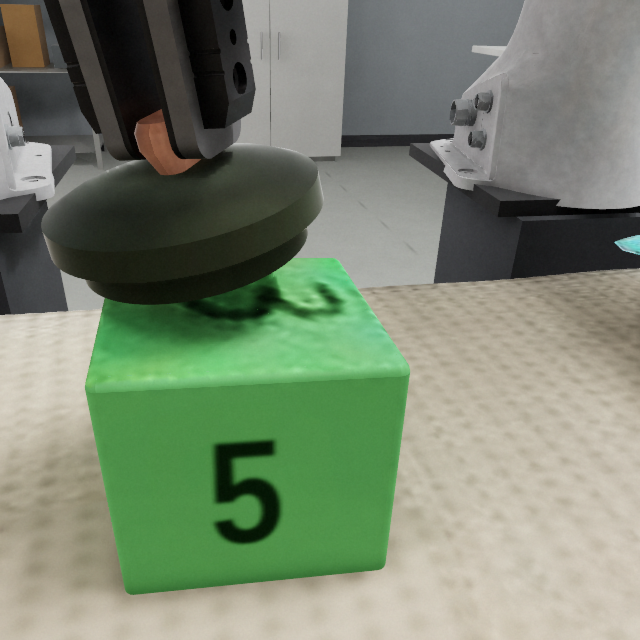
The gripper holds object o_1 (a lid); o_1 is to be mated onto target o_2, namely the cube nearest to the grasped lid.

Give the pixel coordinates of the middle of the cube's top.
(239, 302)

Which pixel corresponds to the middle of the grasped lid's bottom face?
(198, 245)

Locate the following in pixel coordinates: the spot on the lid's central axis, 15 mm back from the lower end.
(182, 188)

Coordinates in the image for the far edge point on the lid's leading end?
(197, 206)

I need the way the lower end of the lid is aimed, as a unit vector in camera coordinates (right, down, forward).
[0.13, 0.83, 0.54]

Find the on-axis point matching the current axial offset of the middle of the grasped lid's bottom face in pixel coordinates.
(237, 258)

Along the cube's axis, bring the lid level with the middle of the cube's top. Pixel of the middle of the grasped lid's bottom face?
(201, 288)

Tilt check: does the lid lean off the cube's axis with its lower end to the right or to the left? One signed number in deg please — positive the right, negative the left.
10

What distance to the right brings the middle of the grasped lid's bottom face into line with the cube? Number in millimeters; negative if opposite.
9.4

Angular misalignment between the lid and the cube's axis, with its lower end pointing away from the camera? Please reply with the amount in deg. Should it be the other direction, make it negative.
3

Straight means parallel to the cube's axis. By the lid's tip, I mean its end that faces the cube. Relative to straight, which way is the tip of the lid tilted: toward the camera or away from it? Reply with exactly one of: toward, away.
away

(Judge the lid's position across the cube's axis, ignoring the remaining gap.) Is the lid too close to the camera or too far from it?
Too far
